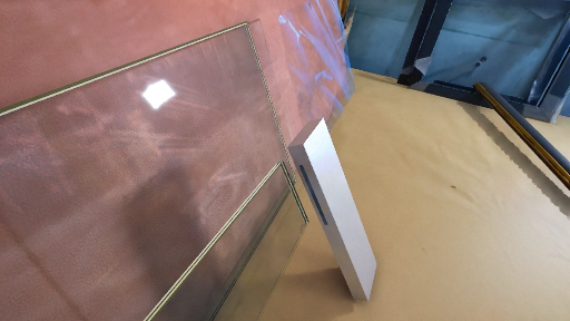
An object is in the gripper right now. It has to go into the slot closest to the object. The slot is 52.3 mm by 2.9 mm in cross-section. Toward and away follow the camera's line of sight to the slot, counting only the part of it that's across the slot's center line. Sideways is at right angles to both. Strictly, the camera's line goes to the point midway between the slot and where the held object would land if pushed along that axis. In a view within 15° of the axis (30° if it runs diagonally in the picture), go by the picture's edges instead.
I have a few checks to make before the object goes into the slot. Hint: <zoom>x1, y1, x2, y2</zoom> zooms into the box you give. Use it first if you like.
<zoom>160, 21, 460, 321</zoom>
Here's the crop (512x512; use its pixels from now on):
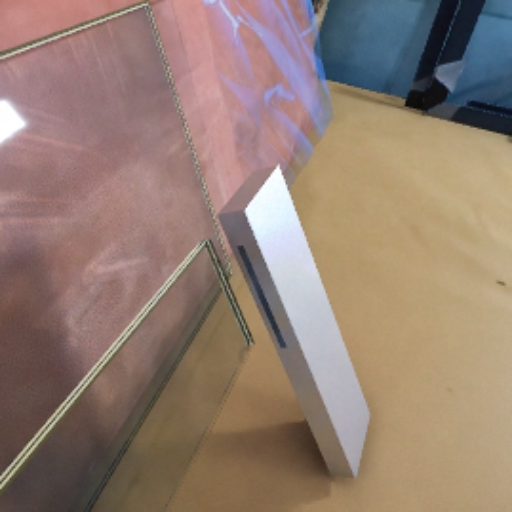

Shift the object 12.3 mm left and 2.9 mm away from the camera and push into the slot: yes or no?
No. That move goes the wrong way. Move the object 12.3 mm right and 2.9 mm away from the camera. Then guide it straight in.
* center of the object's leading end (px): (231, 291)
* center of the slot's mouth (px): (263, 299)
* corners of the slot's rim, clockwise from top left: (236, 246), (243, 245), (287, 348), (280, 348)
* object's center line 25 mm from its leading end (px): (204, 333)
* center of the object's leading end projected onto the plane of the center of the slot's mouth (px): (239, 279)
